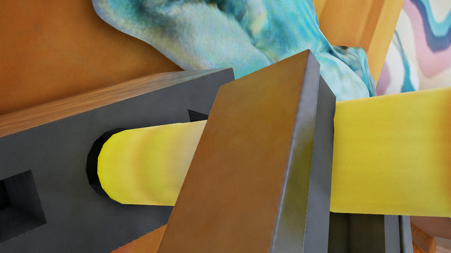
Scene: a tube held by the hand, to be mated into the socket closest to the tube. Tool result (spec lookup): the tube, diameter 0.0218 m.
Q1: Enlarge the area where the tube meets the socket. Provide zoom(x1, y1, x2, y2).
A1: zoom(80, 83, 250, 253)
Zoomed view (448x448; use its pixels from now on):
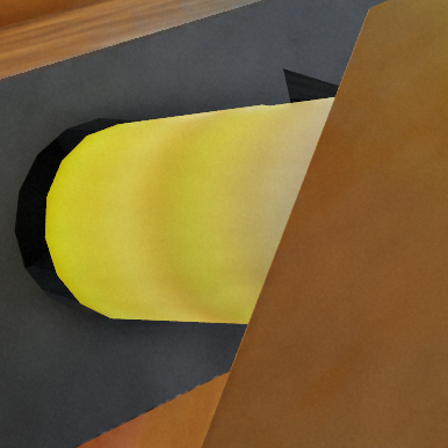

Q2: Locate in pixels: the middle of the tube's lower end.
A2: (128, 221)

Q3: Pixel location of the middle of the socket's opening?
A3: (108, 215)

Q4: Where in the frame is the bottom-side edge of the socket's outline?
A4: (86, 313)

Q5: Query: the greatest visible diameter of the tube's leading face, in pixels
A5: 195

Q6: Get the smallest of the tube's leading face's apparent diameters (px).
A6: 162

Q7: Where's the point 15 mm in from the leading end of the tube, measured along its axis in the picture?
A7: (209, 217)

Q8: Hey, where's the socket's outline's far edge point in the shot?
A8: (190, 232)

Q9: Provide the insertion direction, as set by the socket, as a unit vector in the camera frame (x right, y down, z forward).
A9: [-0.64, -0.04, 0.77]

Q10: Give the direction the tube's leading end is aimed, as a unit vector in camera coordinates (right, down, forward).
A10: [-0.71, 0.08, 0.70]

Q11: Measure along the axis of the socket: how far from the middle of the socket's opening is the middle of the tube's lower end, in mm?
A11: 4.4 mm

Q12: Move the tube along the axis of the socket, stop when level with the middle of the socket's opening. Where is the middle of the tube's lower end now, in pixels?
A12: (109, 217)

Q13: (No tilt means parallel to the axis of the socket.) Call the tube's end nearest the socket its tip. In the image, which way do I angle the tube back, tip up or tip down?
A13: Tip up

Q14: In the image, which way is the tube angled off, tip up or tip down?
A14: Tip down

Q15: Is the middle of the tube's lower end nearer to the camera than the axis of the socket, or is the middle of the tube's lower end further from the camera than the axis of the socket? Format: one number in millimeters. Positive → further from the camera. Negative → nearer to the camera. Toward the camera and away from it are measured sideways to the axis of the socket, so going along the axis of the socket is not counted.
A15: +0.3

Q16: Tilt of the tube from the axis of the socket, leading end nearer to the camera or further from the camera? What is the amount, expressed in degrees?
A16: 3.9 degrees nearer
